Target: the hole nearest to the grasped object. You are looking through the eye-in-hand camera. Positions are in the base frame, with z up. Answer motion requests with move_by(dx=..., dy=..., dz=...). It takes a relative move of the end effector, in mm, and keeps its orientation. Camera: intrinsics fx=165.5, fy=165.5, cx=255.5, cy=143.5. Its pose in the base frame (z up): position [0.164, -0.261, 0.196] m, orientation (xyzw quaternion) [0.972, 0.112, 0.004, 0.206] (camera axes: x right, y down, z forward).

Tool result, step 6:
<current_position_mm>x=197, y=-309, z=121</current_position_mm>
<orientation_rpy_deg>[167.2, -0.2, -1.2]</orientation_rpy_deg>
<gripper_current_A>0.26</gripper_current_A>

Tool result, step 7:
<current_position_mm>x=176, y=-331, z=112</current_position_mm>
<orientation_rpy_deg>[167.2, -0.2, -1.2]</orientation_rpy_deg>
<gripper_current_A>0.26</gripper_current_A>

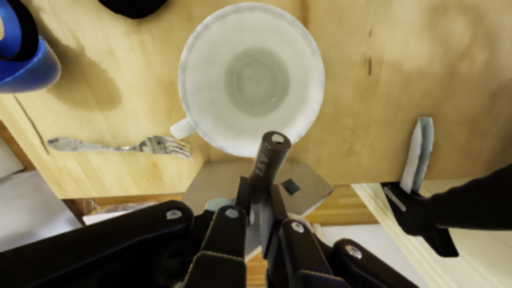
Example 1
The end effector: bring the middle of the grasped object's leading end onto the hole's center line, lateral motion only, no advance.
move_by(dx=-5, dy=-2, dz=6)
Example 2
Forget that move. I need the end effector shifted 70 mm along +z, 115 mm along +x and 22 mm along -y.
move_by(dx=115, dy=-22, dz=70)
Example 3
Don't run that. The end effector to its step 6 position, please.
move_by(dx=21, dy=22, dz=9)
